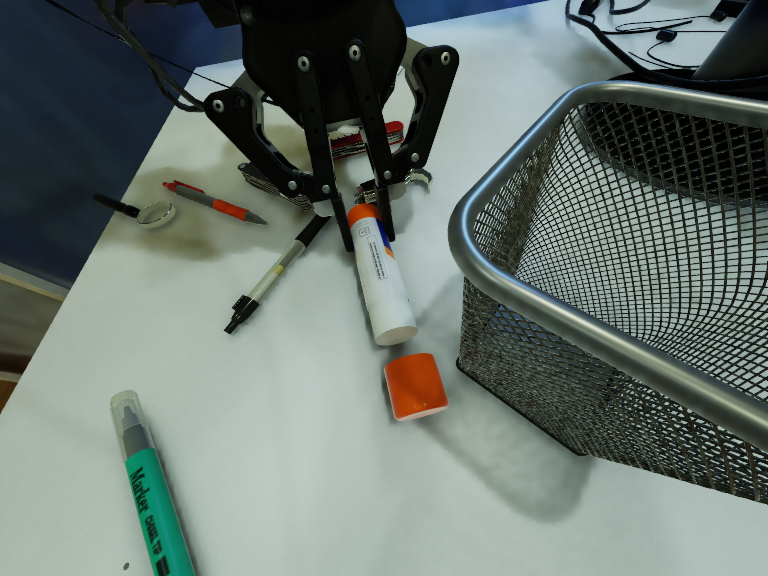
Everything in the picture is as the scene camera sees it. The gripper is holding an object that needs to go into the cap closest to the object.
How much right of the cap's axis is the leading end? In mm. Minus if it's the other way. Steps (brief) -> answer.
Leading end at (396, 336), cap at (408, 363)
Gap along the axis ≈ 15.6 mm
Pushed straight in, it lands at (404, 363)
Its miss has a component of 4.8 px left
Scale that way ≈ 1.89 px/mm
Offset = 4.8 / 1.89 = 2.5 mm
So: -2.5
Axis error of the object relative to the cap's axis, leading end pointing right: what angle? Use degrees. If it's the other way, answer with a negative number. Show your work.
Leading end at (396, 336)
50 mm back along its center line: (377, 266)
If it were straight, that would be at (378, 267)
The difference has a component of 1.1 px left
At about 1.51 px/mm, that's 1.1 / 1.51 = 0.7 mm
Its rear end leans asin(0.7 / 50) = 1° that way, so its leading end points right
So: 1
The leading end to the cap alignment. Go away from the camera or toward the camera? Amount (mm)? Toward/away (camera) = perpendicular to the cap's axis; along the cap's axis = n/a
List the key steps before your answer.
Leading end at (396, 336), cap at (408, 363)
Gap along the axis ≈ 15.6 mm
Pushed straight in, it lands at (404, 363)
Its miss has a component of 1.0 px toward the camera
Scale that way ≈ 0.54 px/mm
Offset = 1.0 / 0.54 = 1.9 mm
So: 1.9 mm away
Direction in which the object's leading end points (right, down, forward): [0.23, 0.82, -0.52]
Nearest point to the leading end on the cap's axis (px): (401, 336)
